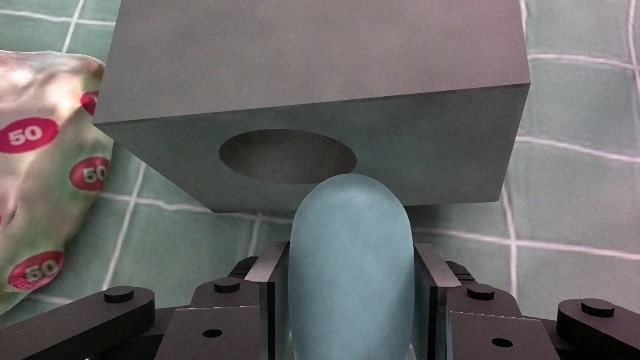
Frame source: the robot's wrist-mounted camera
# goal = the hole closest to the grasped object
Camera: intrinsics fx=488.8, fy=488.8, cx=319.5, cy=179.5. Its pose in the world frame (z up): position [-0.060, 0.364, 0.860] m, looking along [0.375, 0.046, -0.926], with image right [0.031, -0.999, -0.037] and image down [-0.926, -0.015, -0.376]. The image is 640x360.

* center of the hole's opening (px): (288, 160)
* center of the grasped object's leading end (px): (350, 177)
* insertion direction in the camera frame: [0.04, -0.93, 0.37]
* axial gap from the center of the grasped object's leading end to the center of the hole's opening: 3.2 mm
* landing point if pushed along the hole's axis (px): (351, 166)
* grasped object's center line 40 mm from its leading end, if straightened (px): (348, 331)

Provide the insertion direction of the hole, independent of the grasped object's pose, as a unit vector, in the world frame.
[1.00, -0.01, 0.00]

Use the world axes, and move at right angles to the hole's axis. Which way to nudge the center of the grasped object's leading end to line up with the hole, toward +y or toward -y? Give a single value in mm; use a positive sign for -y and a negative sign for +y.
-16.9

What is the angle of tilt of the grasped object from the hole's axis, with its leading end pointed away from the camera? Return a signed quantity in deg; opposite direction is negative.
-0.6

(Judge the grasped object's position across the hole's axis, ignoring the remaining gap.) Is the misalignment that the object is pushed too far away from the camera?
Yes

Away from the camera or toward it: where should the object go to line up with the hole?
Toward it

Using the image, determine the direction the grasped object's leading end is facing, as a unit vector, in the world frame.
[1.00, 0.01, 0.01]

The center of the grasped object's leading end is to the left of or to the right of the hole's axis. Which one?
right

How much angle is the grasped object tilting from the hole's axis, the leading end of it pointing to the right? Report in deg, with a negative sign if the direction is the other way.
-0.9
